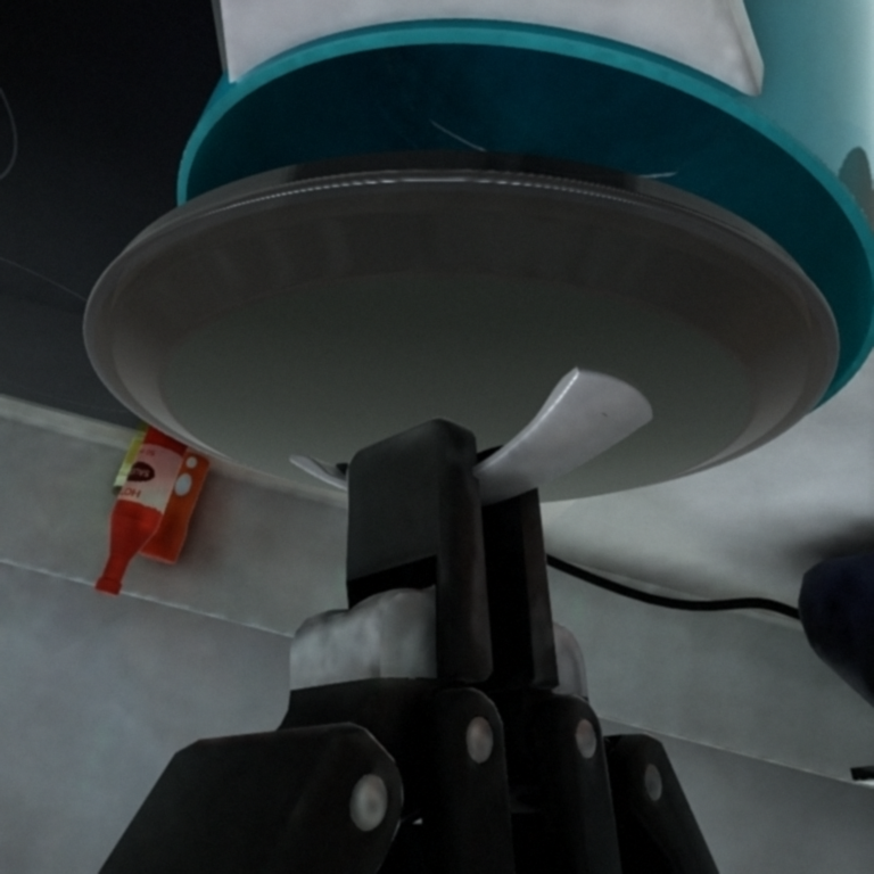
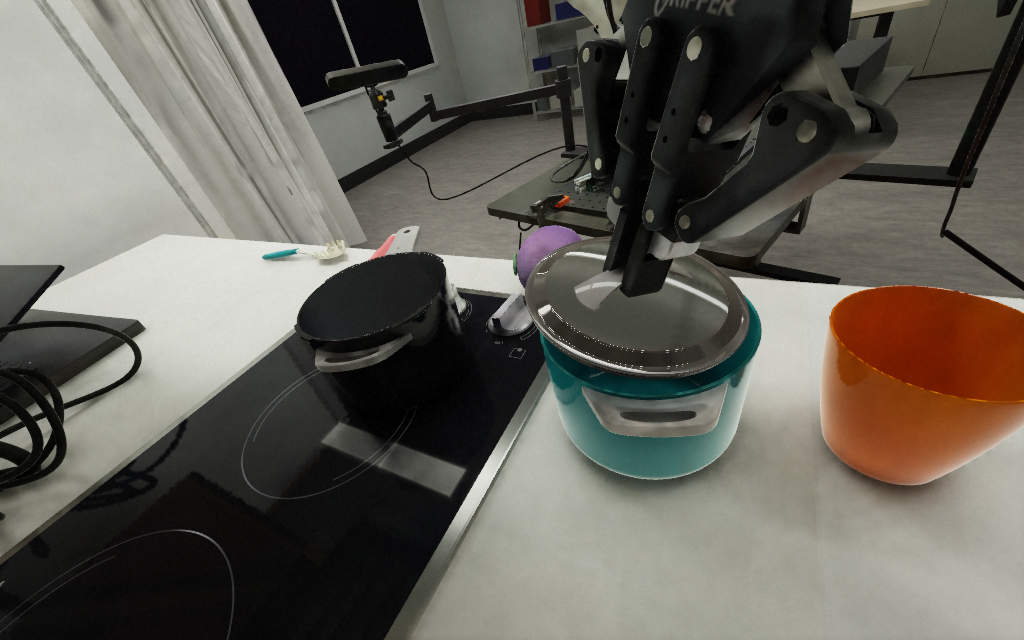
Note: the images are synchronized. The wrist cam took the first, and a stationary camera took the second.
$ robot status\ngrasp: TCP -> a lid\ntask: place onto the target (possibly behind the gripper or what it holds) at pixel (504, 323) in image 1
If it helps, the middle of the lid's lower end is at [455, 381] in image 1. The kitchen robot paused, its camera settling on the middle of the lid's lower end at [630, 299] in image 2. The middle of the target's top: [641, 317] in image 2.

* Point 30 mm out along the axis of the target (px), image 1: [466, 485]
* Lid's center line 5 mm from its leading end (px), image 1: [454, 409]
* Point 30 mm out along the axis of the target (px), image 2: [641, 270]
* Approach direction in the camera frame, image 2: [0.20, 0.78, 0.59]
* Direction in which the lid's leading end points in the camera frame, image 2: [0.03, 0.74, 0.67]
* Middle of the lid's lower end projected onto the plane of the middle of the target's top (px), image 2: [631, 317]
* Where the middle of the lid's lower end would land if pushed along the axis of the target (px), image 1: [471, 318]

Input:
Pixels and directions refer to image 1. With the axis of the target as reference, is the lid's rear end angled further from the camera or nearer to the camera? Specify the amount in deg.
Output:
1.0 deg further

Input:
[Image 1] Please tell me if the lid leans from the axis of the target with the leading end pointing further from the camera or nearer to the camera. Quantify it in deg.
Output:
1.0 deg nearer

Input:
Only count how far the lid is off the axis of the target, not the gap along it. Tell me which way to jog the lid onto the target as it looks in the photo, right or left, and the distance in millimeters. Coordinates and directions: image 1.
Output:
Right, 5.6 millimeters

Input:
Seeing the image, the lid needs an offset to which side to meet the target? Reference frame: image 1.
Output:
The right

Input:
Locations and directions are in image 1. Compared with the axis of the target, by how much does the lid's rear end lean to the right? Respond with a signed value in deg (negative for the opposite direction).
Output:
11.1

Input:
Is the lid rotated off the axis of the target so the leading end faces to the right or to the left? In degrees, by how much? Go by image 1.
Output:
11.1 deg left
